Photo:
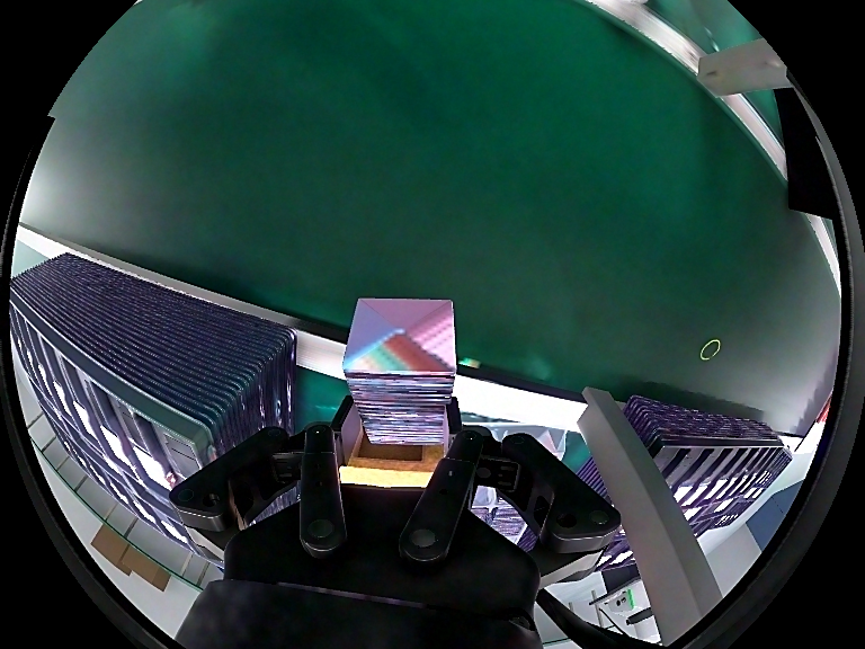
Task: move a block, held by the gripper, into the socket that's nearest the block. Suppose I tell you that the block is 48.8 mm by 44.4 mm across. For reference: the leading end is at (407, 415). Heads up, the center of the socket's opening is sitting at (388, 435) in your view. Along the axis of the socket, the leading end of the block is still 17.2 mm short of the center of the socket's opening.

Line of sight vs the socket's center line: 45°
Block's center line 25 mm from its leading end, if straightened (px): (407, 386)
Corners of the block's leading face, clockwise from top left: (376, 386), (442, 388), (443, 445), (370, 442)
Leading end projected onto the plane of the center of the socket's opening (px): (408, 432)

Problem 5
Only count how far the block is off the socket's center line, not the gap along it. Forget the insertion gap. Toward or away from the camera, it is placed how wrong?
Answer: Too far away from the camera

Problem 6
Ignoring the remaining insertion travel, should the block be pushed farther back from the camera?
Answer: No.

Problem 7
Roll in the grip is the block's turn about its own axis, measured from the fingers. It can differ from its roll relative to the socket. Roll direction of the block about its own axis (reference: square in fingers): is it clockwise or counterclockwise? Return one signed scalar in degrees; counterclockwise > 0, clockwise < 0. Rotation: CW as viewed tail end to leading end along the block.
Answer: 0

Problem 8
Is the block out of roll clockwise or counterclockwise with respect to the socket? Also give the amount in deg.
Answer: 1° counterclockwise
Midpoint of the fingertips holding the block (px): (401, 410)

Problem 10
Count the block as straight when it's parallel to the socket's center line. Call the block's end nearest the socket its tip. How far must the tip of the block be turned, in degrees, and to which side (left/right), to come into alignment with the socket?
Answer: 3 degrees, left

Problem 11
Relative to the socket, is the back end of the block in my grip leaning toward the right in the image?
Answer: No

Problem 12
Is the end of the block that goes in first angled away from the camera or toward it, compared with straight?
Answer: away
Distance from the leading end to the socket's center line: 14.9 mm
